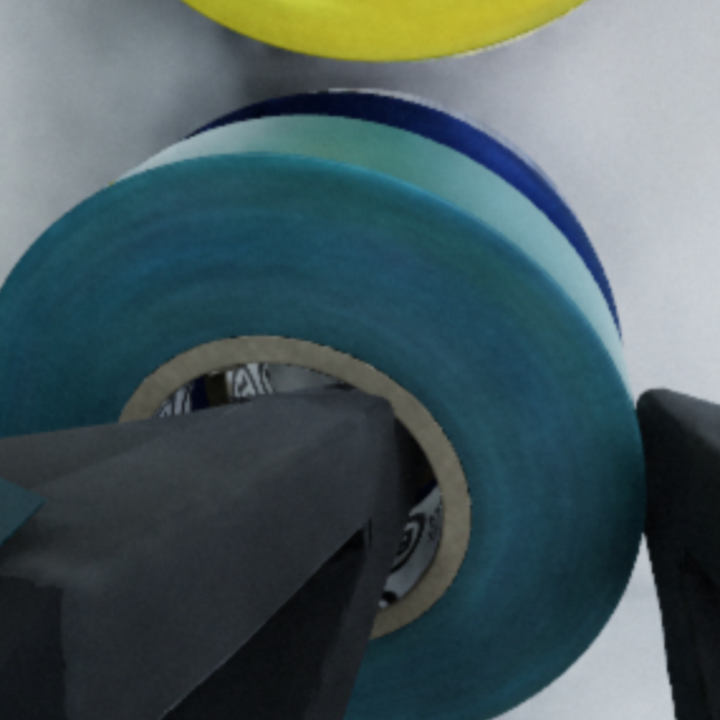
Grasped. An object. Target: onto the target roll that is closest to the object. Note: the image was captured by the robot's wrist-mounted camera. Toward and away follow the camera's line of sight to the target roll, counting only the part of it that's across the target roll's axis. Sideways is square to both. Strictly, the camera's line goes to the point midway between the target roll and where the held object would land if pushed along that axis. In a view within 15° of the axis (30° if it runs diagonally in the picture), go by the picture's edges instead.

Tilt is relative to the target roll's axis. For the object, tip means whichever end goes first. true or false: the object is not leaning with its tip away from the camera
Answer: true

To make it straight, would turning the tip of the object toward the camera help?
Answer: No
